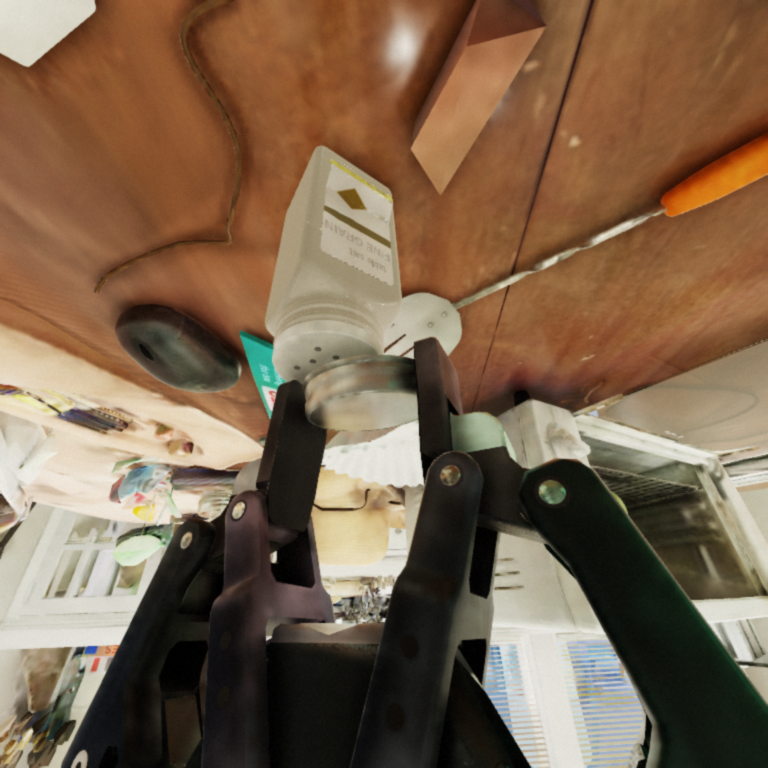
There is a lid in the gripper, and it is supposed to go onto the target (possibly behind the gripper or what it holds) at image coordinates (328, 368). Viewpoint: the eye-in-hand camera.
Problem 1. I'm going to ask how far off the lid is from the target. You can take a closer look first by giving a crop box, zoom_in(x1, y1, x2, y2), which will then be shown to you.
zoom_in(200, 240, 530, 570)
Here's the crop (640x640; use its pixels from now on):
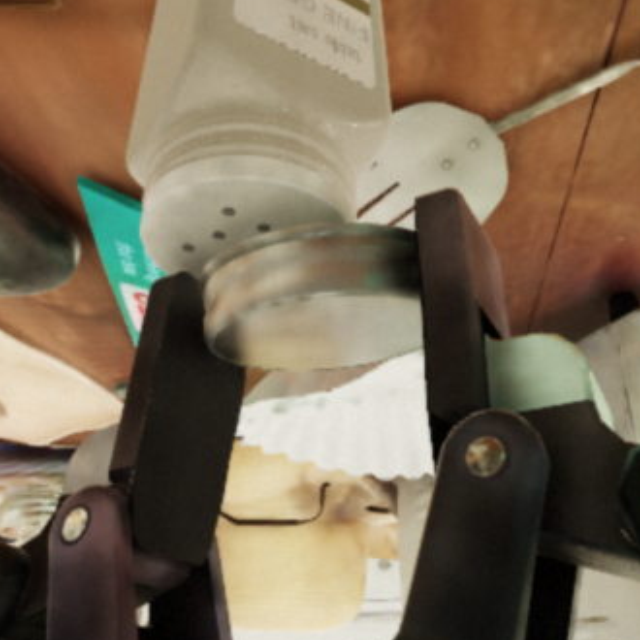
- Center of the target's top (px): (250, 248)
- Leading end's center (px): (326, 278)
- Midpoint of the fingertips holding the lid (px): (323, 255)
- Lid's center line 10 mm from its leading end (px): (331, 332)
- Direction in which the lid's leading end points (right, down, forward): [-0.10, -0.92, 0.38]
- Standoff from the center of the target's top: 6.8 mm
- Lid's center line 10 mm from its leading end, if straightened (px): (327, 328)
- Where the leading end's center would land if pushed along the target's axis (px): (326, 247)

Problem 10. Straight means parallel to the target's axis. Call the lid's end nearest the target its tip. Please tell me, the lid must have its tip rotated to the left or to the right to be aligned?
To the right.

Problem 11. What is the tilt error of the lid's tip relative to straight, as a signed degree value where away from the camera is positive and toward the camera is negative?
-9°
